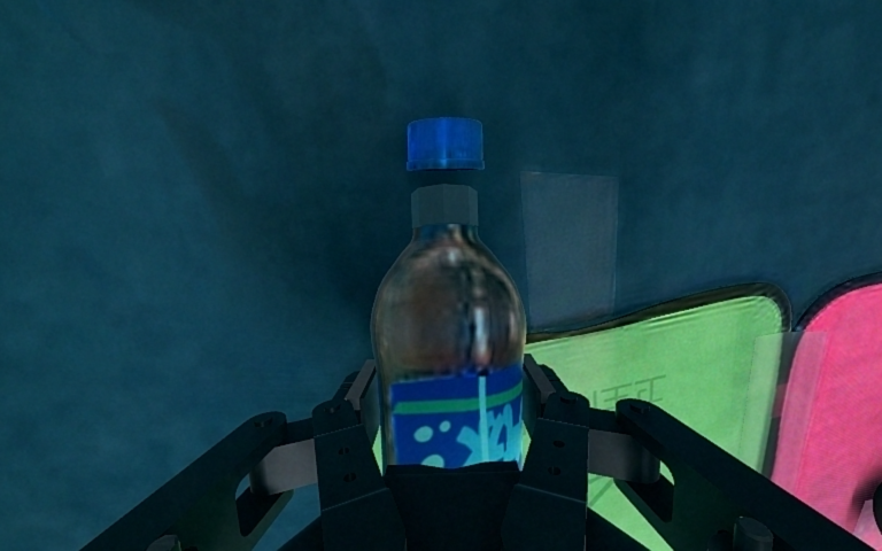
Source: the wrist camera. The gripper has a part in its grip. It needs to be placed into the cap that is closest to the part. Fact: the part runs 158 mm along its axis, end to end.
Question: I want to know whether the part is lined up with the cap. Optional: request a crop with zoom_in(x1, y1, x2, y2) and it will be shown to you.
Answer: zoom_in(300, 110, 570, 380)
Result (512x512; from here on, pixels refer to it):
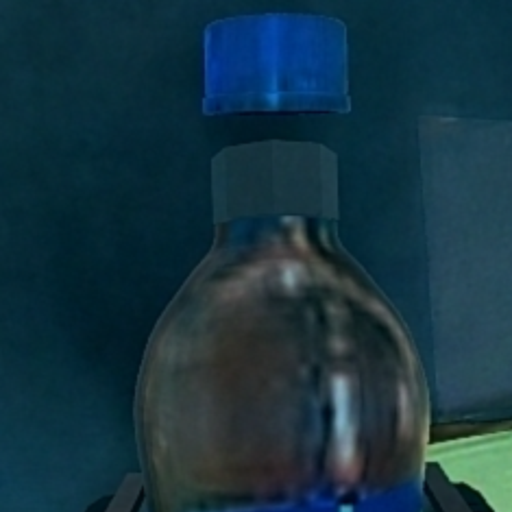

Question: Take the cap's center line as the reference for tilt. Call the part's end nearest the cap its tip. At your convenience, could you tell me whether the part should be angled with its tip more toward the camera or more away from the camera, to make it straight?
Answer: Toward

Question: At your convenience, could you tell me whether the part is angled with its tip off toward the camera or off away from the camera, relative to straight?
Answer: Away

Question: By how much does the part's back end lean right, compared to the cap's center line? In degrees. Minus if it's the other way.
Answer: 1

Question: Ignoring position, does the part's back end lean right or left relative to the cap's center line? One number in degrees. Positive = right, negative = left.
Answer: 1

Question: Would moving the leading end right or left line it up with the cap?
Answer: Right
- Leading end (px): [273, 156]
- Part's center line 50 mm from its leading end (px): [281, 398]
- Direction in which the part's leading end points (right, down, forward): [-0.03, -1.00, 0.00]
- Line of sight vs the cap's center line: 88°
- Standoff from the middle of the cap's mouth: 0.89 cm
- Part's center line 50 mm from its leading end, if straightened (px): [277, 382]
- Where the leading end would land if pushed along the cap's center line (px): [272, 111]
